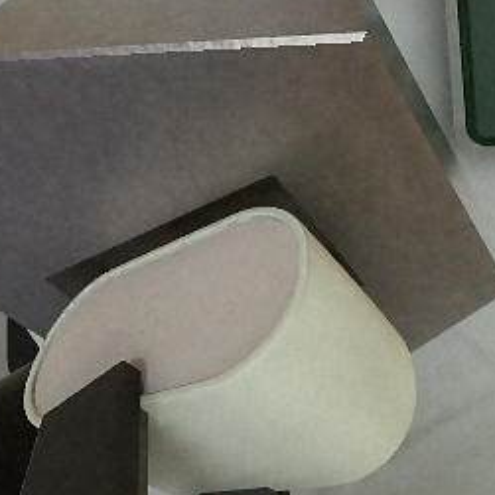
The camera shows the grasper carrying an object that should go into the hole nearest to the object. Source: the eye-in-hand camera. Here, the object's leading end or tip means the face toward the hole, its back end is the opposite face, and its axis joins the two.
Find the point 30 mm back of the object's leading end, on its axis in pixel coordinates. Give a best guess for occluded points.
[202, 410]

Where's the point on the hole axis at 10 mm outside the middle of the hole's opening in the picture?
[188, 315]

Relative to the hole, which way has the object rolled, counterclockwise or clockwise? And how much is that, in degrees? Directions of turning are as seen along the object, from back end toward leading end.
counterclockwise, 2°

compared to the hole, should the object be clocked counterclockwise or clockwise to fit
clockwise

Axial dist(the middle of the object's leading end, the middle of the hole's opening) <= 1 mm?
no

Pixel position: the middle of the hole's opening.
[195, 282]

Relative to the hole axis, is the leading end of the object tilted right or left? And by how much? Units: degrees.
right, 1°

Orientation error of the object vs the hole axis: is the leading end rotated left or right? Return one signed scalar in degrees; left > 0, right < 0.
-1

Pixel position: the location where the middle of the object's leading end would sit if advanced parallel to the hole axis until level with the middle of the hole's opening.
[223, 277]

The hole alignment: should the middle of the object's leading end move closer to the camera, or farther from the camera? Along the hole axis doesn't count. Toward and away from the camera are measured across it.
farther

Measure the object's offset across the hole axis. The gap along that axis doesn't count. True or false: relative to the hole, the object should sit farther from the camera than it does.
True

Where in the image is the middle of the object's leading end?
[221, 291]

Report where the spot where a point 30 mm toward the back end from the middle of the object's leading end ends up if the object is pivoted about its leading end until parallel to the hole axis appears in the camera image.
[204, 411]
